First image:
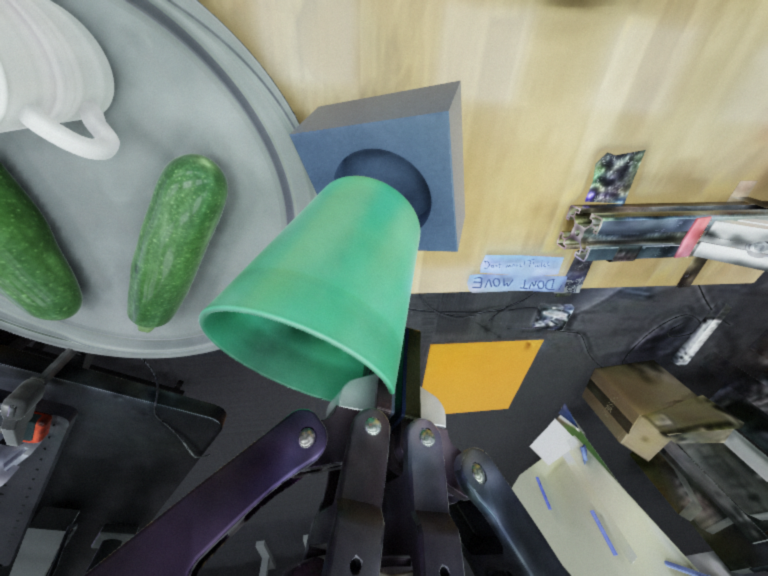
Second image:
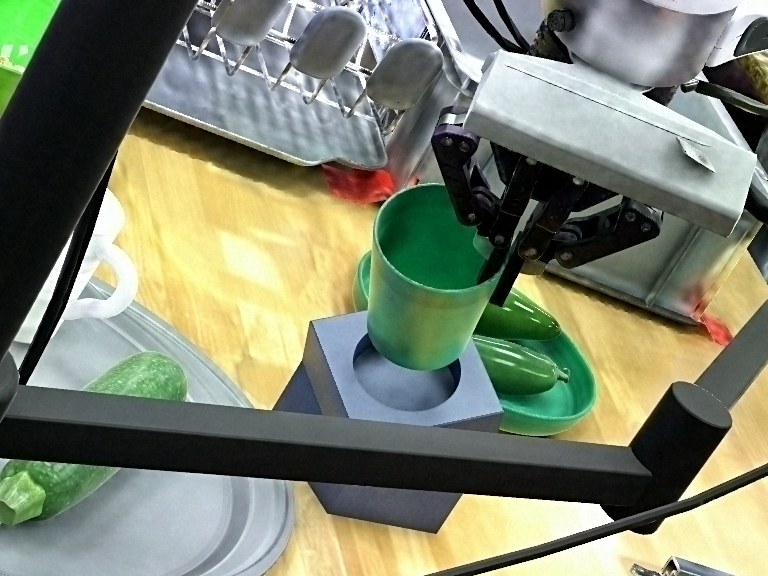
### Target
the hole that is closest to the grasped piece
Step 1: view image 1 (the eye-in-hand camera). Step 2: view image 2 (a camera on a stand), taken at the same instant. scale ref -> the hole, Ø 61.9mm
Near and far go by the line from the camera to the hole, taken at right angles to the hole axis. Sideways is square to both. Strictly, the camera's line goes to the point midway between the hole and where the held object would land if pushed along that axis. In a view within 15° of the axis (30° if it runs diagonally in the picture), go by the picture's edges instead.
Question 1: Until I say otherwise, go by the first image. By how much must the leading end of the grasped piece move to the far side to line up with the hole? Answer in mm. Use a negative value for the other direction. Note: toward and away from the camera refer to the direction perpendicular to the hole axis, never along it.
5.0

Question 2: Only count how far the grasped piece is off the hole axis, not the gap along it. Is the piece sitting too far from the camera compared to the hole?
No

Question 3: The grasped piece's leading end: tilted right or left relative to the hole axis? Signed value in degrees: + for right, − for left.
0
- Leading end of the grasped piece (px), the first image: (368, 223)
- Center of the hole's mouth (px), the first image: (381, 199)
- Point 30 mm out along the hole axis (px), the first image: (364, 231)
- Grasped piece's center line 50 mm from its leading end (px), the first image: (332, 295)
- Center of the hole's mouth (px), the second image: (407, 366)
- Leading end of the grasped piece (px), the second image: (417, 330)
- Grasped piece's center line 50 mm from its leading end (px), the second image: (431, 275)
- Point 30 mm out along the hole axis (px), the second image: (415, 335)
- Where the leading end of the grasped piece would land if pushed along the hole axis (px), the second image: (409, 359)
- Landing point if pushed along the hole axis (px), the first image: (383, 193)

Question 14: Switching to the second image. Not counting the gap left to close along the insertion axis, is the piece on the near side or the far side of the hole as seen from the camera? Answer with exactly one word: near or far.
far

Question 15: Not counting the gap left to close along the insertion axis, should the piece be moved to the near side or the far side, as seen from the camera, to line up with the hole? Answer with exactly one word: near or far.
near
